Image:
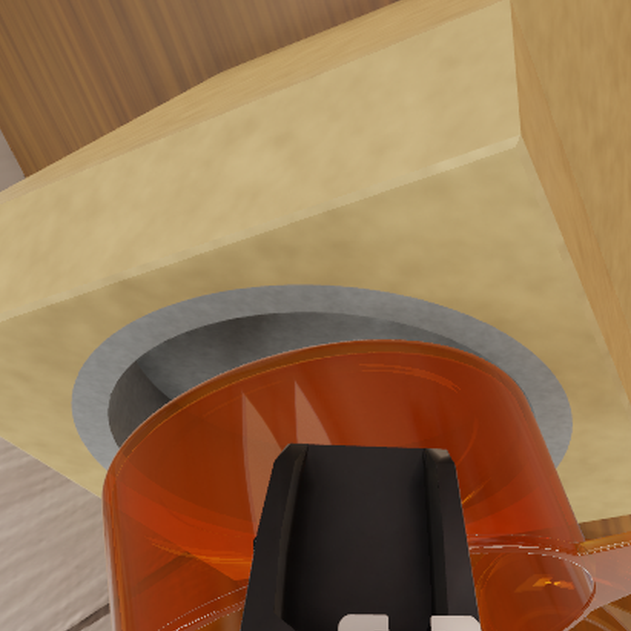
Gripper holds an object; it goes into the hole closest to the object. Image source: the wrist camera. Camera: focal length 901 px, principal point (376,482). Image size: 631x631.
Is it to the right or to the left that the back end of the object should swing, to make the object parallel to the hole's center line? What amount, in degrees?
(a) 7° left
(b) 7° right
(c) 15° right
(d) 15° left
d
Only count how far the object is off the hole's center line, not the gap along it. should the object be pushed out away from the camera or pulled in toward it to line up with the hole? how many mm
pushed out away from the camera, 12.2 mm
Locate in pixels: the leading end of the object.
(320,463)
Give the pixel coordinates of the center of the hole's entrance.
(324,444)
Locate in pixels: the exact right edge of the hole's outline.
(531,455)
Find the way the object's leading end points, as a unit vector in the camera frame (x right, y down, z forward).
[-0.24, -0.87, 0.44]
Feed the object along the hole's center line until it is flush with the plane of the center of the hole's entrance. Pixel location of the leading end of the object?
(322,413)
